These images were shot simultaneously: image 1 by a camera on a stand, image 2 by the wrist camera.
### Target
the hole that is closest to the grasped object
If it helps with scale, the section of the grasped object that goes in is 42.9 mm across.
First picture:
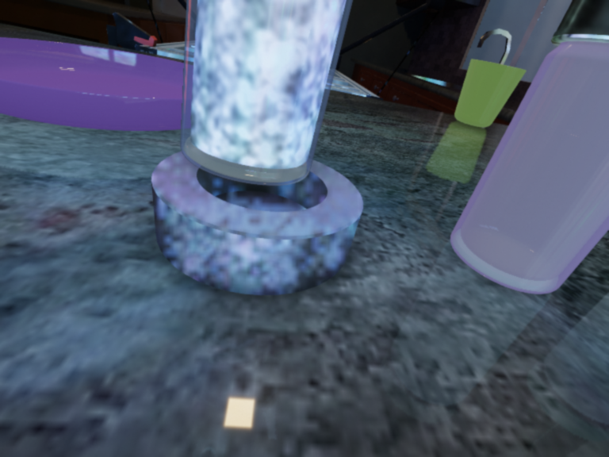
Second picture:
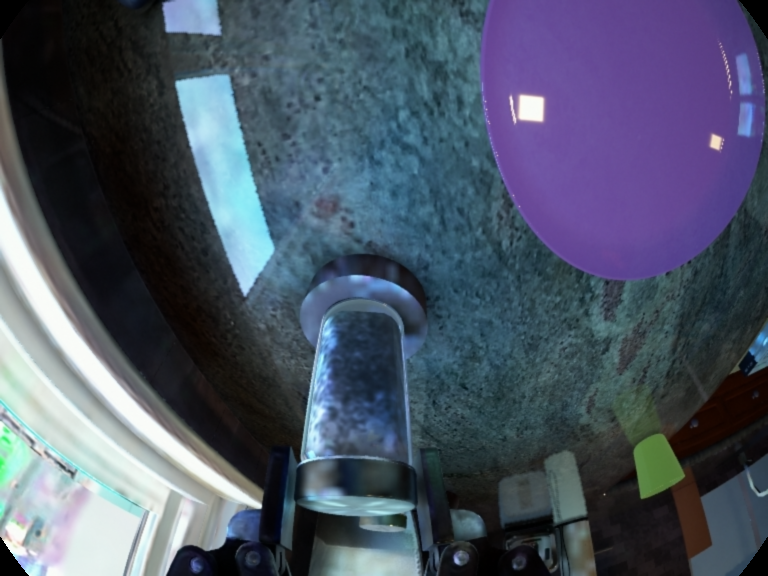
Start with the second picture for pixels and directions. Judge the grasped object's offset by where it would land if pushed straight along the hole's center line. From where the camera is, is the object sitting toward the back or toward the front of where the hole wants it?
front

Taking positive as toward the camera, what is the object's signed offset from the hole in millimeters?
+7 mm

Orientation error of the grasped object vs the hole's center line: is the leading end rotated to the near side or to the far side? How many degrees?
2 deg to the near side

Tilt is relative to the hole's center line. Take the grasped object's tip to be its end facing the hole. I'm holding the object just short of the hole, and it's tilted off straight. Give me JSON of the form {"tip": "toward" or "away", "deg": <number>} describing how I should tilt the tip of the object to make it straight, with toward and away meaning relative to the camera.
{"tip": "away", "deg": 2}

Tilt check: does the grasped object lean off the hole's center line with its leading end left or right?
Left

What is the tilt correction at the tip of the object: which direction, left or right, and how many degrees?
Right, 5°

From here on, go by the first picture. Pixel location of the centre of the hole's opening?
[264, 179]

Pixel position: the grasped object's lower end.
[247, 163]

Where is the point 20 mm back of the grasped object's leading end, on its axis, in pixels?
[256, 102]

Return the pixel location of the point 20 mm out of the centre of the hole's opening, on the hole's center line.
[272, 120]

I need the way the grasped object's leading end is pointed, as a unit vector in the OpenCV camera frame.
[-0.23, 0.86, 0.45]

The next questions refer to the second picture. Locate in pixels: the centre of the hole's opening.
[362, 329]

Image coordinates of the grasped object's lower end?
[362, 325]

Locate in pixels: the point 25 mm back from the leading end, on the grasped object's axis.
[360, 364]

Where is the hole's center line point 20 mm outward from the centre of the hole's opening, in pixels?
[357, 357]

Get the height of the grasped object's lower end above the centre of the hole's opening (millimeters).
4

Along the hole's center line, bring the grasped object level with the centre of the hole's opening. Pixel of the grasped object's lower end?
[363, 320]

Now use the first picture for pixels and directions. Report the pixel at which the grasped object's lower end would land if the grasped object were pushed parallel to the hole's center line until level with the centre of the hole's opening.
[246, 174]

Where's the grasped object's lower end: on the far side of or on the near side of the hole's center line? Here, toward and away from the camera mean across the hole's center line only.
Far side

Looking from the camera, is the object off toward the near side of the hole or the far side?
Far side

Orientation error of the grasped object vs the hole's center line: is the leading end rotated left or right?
Left

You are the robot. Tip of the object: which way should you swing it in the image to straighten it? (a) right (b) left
a
